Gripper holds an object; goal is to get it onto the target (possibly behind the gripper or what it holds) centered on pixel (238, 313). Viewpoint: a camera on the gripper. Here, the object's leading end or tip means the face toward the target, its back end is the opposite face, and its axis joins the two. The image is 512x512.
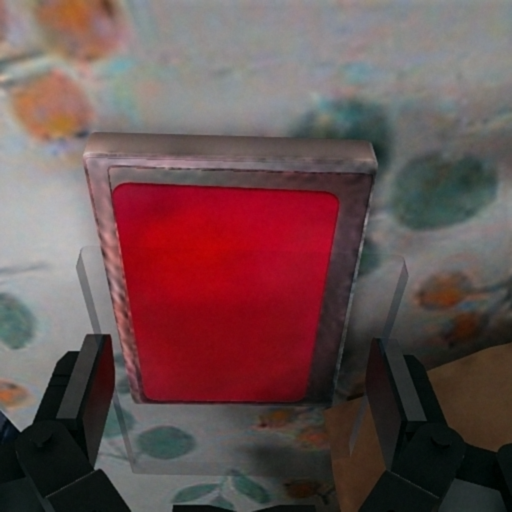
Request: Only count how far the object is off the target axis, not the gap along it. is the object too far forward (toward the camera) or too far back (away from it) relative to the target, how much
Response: too far back, 9 mm
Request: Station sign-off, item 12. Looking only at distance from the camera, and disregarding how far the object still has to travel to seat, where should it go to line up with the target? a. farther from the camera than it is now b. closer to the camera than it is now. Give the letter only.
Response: b
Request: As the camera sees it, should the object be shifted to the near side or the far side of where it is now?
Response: the near side
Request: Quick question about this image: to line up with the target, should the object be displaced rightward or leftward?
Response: It should be displaced leftward.
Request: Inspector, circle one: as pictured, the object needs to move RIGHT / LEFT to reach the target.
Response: Left
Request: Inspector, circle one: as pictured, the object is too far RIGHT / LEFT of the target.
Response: Right
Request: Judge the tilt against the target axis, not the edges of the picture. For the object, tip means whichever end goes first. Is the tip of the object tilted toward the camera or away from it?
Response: toward
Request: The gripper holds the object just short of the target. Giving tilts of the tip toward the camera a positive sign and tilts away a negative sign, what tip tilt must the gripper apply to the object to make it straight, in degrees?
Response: -3°
